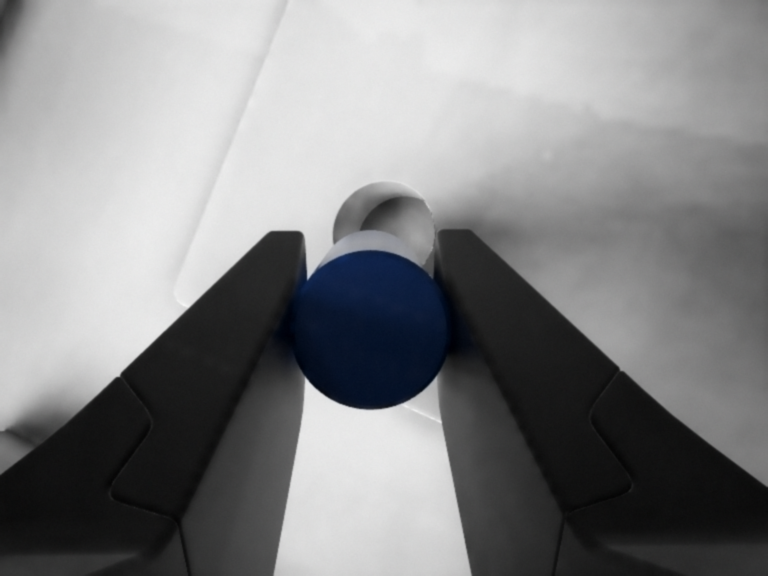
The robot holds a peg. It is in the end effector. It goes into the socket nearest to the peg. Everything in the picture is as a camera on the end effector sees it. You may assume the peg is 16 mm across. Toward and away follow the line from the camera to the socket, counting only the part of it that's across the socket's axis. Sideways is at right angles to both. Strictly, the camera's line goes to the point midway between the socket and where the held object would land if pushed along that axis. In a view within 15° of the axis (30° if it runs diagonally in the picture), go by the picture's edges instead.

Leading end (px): [370, 282]
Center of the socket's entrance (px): [382, 233]
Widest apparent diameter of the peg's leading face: 104 px
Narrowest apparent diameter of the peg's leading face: 103 px
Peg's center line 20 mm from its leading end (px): [370, 297]
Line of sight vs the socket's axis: 17°
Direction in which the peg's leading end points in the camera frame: [-0.02, -0.11, 0.99]
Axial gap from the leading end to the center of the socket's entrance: 6.4 mm
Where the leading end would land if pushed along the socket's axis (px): [381, 285]

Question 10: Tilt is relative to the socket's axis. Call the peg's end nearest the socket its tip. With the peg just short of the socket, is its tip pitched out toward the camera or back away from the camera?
Back away from the camera

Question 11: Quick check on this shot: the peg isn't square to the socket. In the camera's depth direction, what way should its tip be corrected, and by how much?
Toward the camera, 19°

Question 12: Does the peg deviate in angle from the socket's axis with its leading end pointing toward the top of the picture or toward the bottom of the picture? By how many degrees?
Up, 4°
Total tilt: 19°
